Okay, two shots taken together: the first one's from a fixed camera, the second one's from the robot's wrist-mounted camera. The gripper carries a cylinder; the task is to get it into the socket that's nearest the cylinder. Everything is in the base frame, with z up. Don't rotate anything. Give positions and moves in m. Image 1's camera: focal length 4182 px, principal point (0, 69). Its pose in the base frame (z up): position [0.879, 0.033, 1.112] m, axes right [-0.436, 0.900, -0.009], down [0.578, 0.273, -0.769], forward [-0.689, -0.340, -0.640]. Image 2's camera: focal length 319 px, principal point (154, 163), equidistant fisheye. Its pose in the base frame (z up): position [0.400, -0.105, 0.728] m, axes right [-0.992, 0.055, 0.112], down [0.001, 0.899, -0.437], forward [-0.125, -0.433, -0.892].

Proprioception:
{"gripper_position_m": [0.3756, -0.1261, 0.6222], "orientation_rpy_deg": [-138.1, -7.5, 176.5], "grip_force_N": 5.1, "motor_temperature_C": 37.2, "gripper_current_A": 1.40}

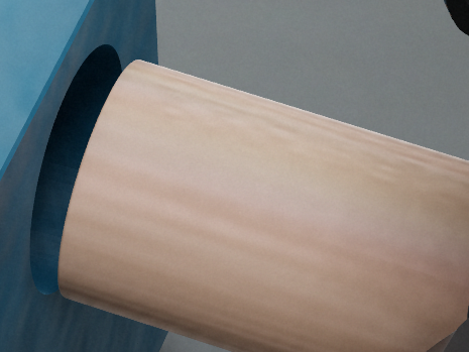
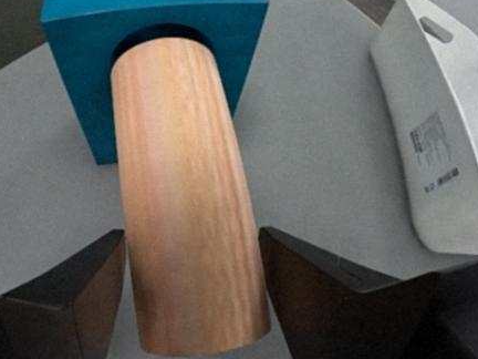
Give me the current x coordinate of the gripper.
0.3756

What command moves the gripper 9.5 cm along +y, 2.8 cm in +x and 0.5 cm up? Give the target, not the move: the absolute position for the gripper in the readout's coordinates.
[0.4036, -0.0311, 0.6272]

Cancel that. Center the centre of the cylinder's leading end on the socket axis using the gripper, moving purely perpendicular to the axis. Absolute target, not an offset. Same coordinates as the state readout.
[0.3753, -0.1261, 0.6225]
